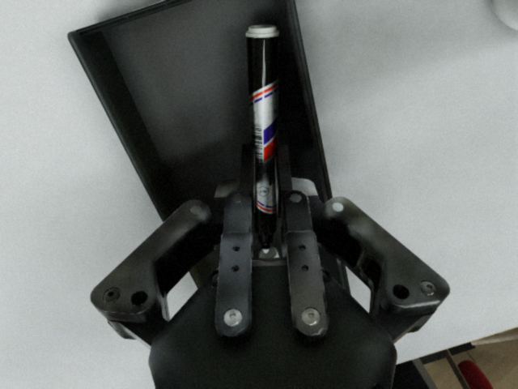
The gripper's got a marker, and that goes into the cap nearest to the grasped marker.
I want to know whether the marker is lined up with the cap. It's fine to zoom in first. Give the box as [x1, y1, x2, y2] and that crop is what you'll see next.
[200, 210, 300, 310]
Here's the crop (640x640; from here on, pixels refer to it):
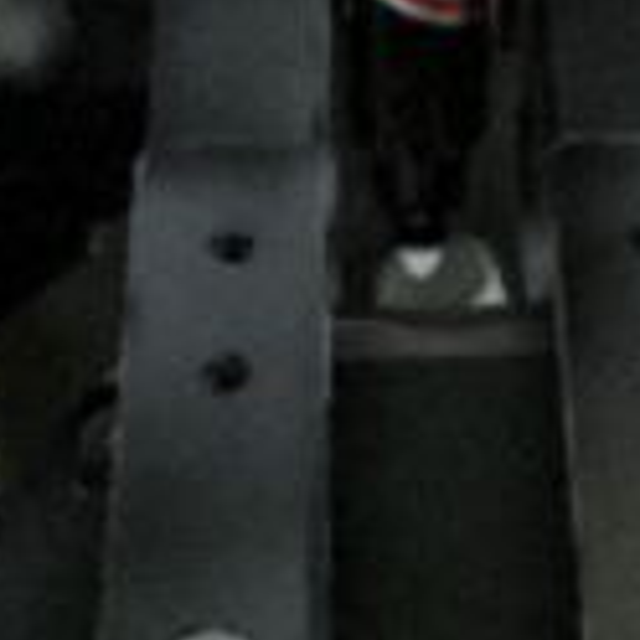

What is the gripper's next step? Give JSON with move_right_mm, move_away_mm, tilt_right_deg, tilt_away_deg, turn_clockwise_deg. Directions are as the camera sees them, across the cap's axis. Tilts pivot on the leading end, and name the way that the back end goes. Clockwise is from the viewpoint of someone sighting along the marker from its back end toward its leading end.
{"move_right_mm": 1.2, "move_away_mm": 4.9, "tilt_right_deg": -14, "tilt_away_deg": 3, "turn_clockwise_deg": 0}
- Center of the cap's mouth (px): x=432, y=273
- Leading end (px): x=420, y=273
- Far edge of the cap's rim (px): x=420, y=240
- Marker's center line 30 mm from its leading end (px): x=417, y=45
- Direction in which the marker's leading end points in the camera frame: [0.02, 0.84, 0.54]
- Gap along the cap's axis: 5 mm
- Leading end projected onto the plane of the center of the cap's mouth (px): x=432, y=305
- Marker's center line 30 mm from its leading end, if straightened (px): x=341, y=53
